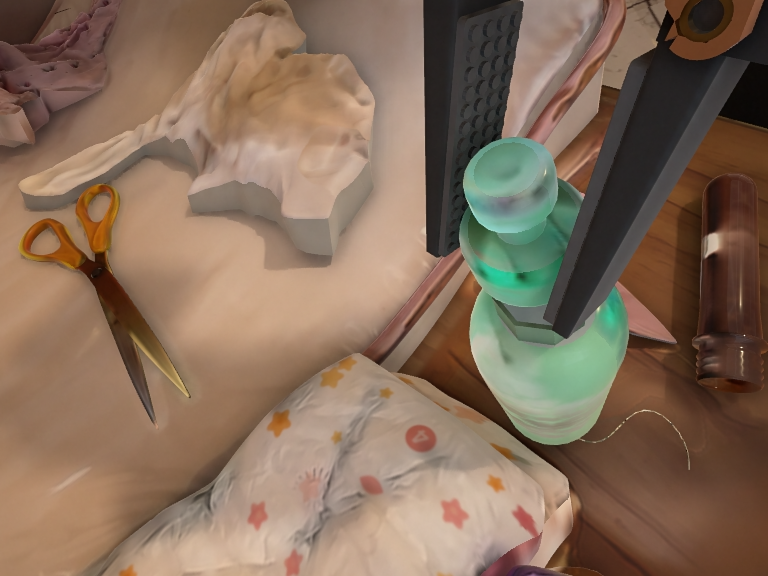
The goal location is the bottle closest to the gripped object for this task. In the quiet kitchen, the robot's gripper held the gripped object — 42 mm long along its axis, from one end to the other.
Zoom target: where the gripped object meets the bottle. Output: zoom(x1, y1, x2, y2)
zoom(400, 90, 700, 390)
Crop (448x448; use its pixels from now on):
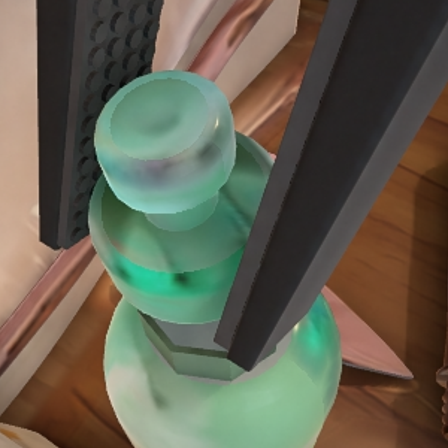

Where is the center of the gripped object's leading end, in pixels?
(192, 243)

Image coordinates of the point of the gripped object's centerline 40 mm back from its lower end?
(160, 127)

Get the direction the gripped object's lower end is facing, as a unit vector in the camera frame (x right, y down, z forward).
[0.39, 0.36, 0.85]

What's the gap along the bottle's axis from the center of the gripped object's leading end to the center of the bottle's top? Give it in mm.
6 mm

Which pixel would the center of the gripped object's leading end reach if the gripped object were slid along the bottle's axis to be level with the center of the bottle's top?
(194, 257)

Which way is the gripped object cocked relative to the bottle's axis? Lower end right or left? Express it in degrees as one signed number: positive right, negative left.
3.1

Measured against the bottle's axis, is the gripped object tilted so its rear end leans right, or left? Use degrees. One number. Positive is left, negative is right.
3.1

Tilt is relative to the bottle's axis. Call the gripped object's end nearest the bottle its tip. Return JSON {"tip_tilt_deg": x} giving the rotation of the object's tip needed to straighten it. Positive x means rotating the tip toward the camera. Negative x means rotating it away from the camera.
{"tip_tilt_deg": 2.6}

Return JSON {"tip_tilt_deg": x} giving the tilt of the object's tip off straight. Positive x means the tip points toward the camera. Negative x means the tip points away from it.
{"tip_tilt_deg": -2.6}

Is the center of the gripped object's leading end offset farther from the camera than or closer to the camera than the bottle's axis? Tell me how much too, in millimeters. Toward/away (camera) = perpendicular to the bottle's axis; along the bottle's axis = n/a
farther, 8 mm
